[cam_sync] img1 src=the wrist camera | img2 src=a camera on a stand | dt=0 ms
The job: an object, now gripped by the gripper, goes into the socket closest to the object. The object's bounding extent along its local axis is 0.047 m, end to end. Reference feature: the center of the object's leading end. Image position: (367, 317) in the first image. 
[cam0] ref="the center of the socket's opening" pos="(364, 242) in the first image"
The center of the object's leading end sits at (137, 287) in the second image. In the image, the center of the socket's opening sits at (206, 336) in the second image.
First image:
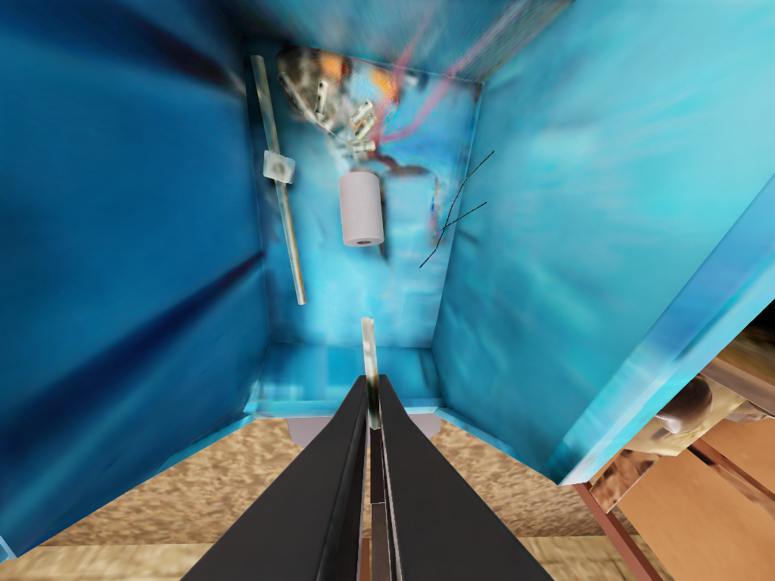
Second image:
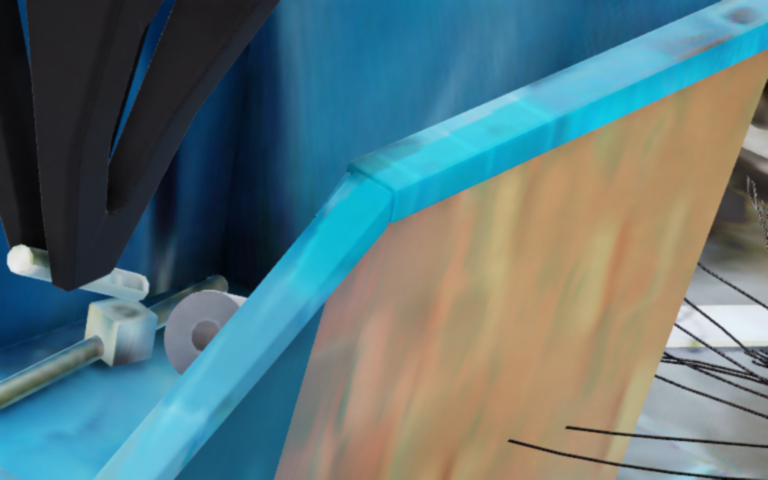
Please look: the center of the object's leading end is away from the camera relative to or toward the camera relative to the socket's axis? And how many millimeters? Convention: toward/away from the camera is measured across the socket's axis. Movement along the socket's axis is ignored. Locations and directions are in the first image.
Toward, 6.2 mm

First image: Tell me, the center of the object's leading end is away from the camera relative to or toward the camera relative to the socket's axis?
Toward

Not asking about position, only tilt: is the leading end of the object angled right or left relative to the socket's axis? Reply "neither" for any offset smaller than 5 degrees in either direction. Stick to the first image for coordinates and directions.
neither

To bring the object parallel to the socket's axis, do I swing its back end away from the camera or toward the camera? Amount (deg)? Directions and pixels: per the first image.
0 degrees

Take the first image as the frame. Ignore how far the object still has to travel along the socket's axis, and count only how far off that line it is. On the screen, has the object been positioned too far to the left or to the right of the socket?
It has been positioned too far to the left.

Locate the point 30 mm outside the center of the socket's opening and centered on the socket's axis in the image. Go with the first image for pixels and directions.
(369, 307)

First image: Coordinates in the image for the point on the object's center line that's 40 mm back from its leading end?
(374, 410)

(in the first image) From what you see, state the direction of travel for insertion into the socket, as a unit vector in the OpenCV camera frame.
[-0.09, -1.00, 0.00]

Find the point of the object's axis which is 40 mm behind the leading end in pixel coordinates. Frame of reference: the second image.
(37, 263)

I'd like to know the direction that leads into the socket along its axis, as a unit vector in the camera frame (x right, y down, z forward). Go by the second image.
[0.36, 0.11, 0.93]

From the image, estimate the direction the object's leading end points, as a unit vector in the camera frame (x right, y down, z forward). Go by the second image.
[0.36, 0.12, 0.93]

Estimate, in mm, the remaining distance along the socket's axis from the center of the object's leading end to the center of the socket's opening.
33.7 mm

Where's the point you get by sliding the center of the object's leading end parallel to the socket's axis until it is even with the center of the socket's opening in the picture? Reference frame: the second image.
(211, 304)

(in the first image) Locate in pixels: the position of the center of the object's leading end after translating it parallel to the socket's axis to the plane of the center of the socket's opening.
(360, 239)
